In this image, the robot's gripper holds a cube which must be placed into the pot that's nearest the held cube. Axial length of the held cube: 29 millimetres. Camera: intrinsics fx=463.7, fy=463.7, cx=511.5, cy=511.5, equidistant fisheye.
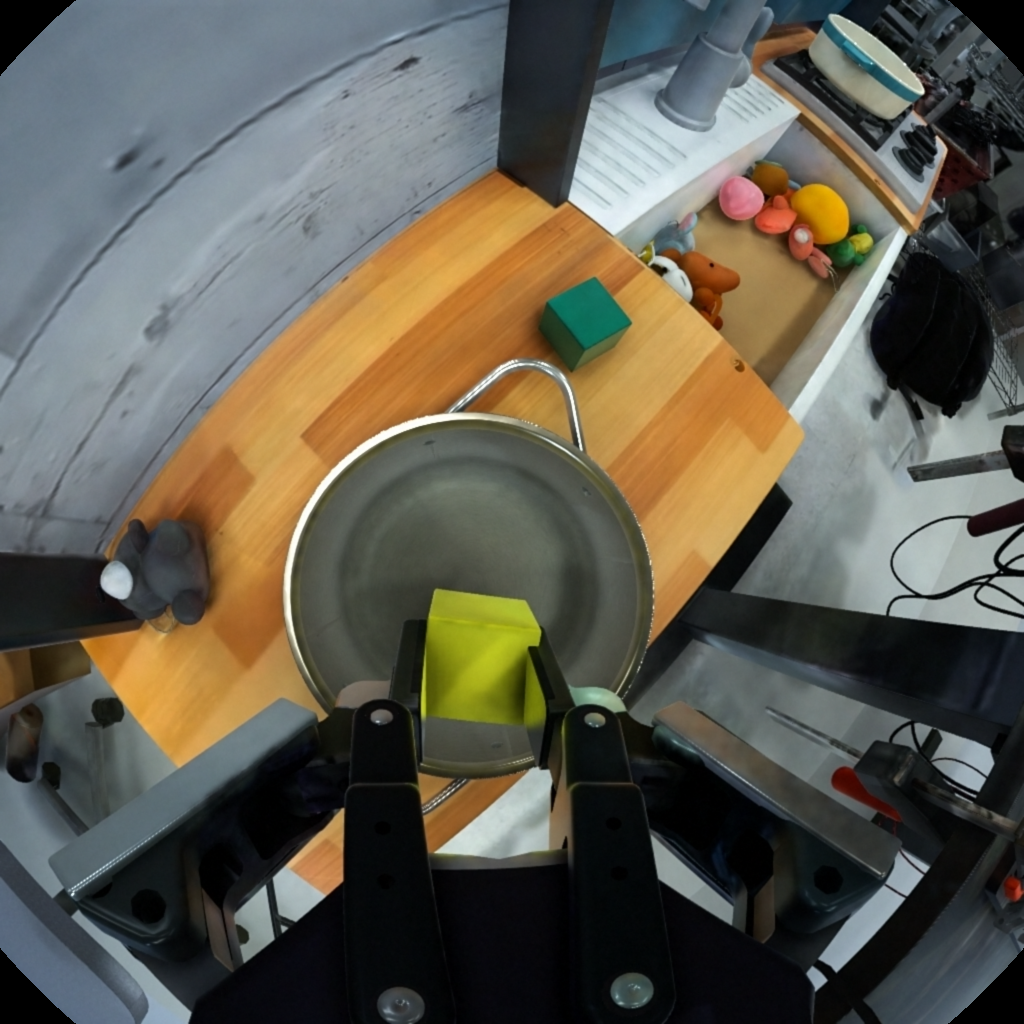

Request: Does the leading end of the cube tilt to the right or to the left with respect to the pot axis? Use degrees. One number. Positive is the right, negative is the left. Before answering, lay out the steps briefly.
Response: Leading end at x=474, y=637
20 mm back along its center line: x=476, y=661
If it were straight, that would be at x=475, y=651
The difference has a component of 1.4 px to the right
At about 3.62 px/mm, that's 1.4 / 3.62 = 0.4 mm
Its back end leans asin(0.4 / 20) = 1° that way, so its leading end points to the left
Answer: -1
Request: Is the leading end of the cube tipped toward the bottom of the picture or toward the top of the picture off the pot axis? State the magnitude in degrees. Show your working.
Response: Leading end at x=474, y=637
20 mm back along its center line: x=476, y=661
If it were straight, that would be at x=475, y=651
The difference has a component of 9.8 px toward the bottom of the picture
At about 3.46 px/mm, that's 9.8 / 3.46 = 2.8 mm
Its back end leans asin(2.8 / 20) = 8° that way, so its leading end points toward the top of the picture
Answer: 8° up
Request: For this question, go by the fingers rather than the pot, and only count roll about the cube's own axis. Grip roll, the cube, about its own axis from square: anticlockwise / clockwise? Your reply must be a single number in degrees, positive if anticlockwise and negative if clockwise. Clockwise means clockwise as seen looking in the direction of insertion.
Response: -6
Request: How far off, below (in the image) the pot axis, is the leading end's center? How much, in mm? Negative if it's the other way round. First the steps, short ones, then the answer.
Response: Leading end at x=474, y=637, pot at x=468, y=605
Gap along the axis ≈ 5.4 mm
Pushed straight in, it lands at x=474, y=633
Its miss has a component of 28.9 px toward the bottom of the picture
Scale that way ≈ 2.98 px/mm
Offset = 28.9 / 2.98 = 9.7 mm
Answer: 9.7
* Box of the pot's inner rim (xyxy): [288, 418, 648, 774]
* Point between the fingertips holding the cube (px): x=473, y=653
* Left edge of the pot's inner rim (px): x=288, y=600
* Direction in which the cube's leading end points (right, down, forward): [-0.11, -0.08, 0.99]
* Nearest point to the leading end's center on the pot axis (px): x=468, y=607
